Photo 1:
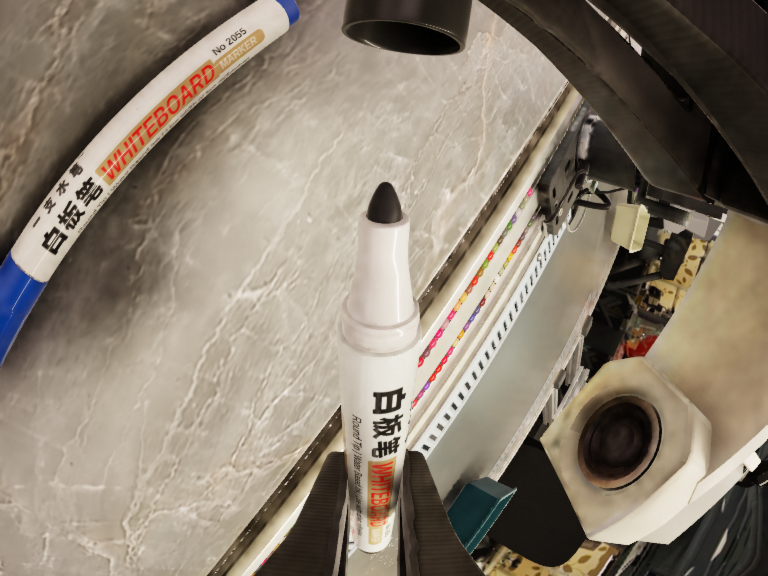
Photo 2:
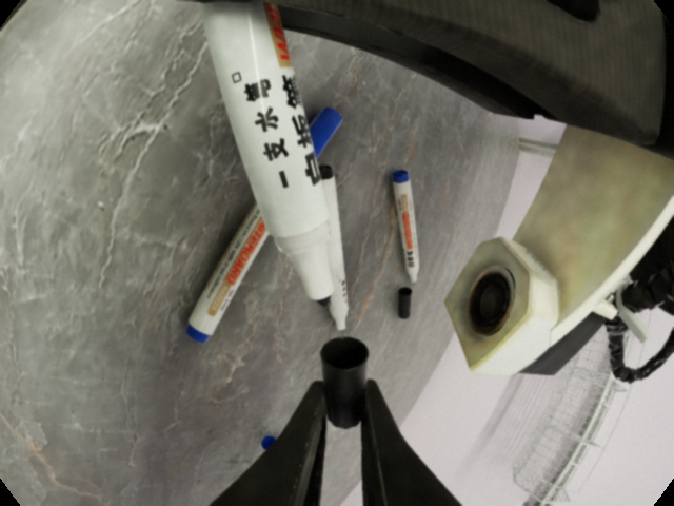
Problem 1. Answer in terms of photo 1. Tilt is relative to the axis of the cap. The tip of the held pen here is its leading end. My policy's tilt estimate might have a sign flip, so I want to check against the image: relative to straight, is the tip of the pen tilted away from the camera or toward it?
The tip is tilted toward the camera.

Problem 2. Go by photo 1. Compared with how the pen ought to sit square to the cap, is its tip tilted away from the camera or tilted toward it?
Toward it

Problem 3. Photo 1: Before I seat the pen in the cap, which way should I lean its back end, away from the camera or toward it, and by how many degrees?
Toward the camera, by 11.4 degrees.

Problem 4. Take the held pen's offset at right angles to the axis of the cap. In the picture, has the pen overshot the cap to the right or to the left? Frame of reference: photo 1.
It has overshot to the right.

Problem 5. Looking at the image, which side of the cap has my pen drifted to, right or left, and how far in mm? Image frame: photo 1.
Right, 0.6 mm

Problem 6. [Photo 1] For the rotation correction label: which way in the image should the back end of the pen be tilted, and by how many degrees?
Left, 5.9°

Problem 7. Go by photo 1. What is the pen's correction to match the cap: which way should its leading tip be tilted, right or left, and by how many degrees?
Right, 5.9 degrees

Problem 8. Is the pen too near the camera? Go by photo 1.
No

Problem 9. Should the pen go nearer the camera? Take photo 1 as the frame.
Yes
